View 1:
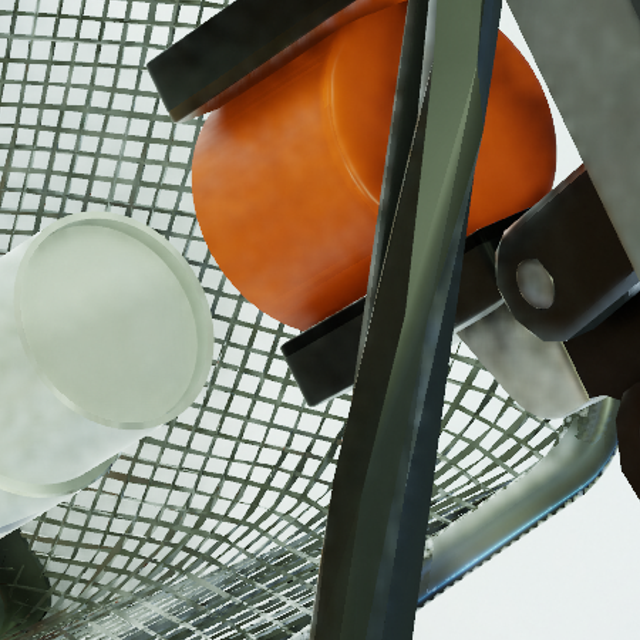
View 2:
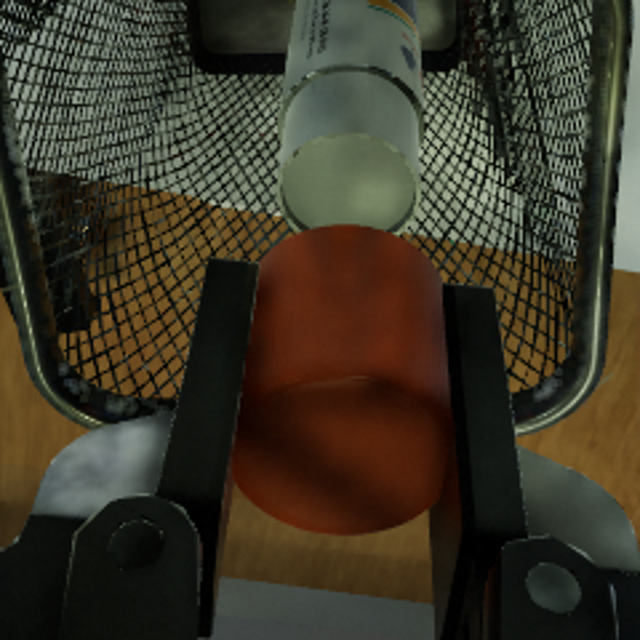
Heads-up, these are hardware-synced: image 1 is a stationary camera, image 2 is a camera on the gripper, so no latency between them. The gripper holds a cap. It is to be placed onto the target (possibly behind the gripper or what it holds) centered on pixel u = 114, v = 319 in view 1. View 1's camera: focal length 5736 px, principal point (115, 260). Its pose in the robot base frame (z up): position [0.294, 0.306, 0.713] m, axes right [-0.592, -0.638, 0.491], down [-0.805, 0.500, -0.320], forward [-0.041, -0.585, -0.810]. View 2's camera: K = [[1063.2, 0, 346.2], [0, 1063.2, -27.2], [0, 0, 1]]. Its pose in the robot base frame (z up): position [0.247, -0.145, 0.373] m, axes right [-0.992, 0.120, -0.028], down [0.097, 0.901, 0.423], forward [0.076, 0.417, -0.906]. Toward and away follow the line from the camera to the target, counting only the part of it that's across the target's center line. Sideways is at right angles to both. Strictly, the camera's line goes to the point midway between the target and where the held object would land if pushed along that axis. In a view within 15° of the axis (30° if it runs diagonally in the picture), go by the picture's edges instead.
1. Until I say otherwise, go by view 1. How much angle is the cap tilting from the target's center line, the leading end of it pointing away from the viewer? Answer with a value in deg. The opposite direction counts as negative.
-0.1

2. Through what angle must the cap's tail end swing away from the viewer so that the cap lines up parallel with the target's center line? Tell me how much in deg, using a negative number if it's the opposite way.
-0.1

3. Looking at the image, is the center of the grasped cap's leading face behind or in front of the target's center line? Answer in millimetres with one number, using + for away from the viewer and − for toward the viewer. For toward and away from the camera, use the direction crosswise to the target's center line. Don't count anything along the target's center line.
5.0

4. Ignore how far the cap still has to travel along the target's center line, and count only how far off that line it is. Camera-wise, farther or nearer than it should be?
Farther

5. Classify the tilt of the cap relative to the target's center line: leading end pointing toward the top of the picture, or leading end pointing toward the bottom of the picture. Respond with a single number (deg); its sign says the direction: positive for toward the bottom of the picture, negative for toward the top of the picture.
-0.3

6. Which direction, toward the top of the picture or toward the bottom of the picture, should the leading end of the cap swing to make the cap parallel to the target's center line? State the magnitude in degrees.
0.3° down

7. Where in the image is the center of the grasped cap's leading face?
(308, 205)

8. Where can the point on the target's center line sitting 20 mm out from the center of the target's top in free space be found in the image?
(212, 258)

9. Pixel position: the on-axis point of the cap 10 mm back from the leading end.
(361, 172)

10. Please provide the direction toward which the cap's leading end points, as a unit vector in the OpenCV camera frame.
[-0.49, 0.32, 0.81]

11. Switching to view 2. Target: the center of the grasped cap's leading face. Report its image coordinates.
(346, 304)

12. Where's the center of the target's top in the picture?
(348, 193)

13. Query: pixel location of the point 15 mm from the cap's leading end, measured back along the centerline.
(343, 390)

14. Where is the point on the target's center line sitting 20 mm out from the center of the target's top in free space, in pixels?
(344, 276)

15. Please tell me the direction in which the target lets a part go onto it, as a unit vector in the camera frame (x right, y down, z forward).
[0.03, -0.42, 0.91]

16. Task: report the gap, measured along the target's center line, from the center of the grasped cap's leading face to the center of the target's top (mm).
31.5

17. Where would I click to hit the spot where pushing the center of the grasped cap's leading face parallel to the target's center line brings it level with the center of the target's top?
(351, 167)

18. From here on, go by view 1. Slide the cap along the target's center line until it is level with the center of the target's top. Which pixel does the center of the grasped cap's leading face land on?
(151, 304)
